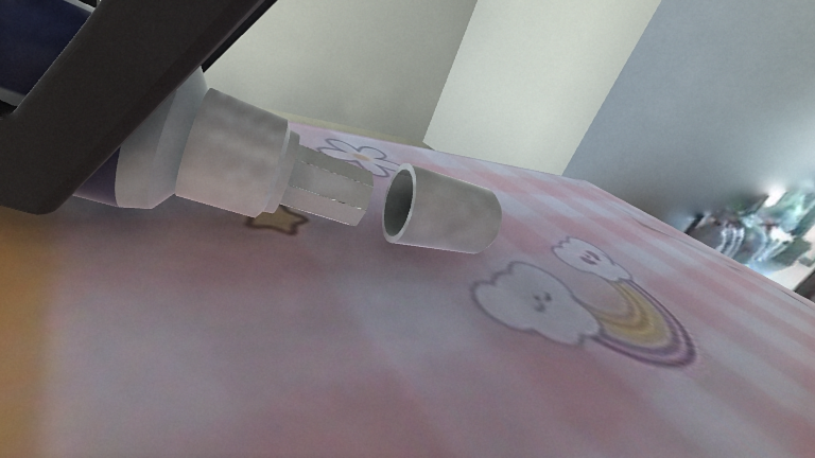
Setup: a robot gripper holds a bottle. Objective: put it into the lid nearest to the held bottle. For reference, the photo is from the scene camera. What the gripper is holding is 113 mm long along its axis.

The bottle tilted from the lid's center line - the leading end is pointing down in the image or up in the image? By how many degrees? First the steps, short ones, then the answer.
Leading end at (360, 199)
50 mm back along its center line: (103, 109)
If it were straight, that would be at (98, 141)
The difference has a component of 31.5 px up in the image
At about 5.62 px/mm, that's 31.5 / 5.62 = 5.6 mm
Its tail end leans asin(5.6 / 50) = 6° that way, so its leading end points down in the image
=> 6 deg down

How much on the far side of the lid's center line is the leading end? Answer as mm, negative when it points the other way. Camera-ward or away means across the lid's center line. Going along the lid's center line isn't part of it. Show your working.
Leading end at (360, 199), lid at (397, 202)
Gap along the axis ≈ 6.5 mm
Pushed straight in, it lands at (386, 204)
Its miss has a component of 10.6 px away from the camera
Scale that way ≈ 1.52 px/mm
Offset = 10.6 / 1.52 = 7.0 mm
=> 7.0

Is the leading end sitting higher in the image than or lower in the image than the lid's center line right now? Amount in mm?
1.0 mm lower

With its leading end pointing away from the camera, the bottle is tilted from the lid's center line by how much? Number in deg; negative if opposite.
2

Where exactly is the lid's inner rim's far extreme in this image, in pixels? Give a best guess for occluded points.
(386, 200)

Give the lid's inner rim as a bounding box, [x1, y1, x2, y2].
[384, 168, 412, 236]

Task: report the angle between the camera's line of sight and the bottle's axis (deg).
72

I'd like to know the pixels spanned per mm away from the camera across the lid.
1.6
